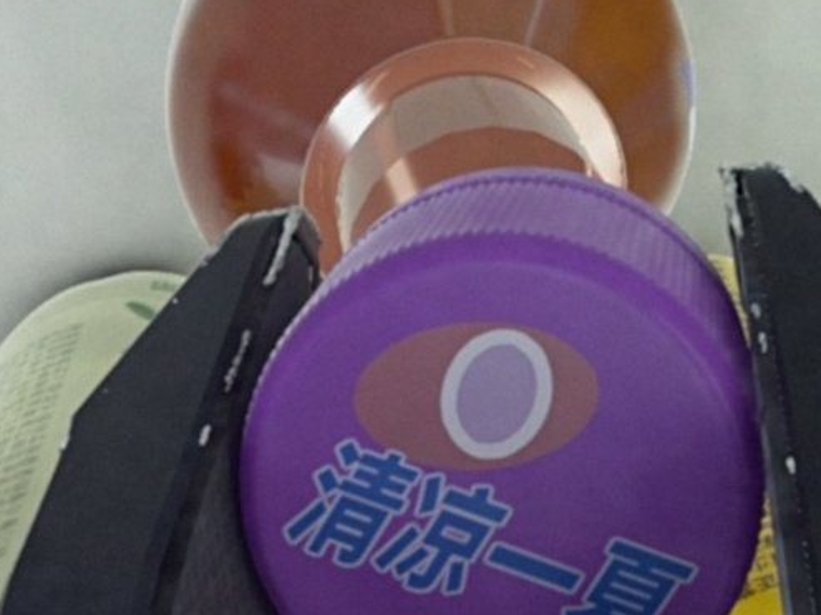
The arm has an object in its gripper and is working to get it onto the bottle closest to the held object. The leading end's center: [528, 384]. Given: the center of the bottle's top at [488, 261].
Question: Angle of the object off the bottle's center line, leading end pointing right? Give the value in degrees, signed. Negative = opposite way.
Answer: 11

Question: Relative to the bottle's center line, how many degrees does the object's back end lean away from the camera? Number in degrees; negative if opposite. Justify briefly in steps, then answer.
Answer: Leading end at [528, 384]
10 mm back along its center line: [512, 442]
If it were straight, that would be at [552, 461]
The difference has a component of 28.3 px toward the camera
At about 15.01 px/mm, that's 28.3 / 15.01 = 1.9 mm
Its back end leans asin(1.9 / 10) = 11° that way, so its leading end points away from the camera
So: -11

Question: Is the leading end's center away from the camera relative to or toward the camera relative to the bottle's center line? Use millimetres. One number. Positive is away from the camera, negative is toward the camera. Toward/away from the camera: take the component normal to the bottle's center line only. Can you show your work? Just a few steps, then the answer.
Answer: Leading end at [528, 384], bottle at [488, 261]
Gap along the axis ≈ 29.6 mm
Pushed straight on, it lands at [476, 225]
Its miss has a component of 37.2 px toward the camera
Scale that way ≈ 10.9 px/mm
Offset = 37.2 / 10.9 = 3.4 mm
So: -3.4
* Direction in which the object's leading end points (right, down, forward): [0.05, -0.12, 0.99]
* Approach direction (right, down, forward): [-0.18, -0.25, 0.95]
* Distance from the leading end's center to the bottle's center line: 3.4 mm
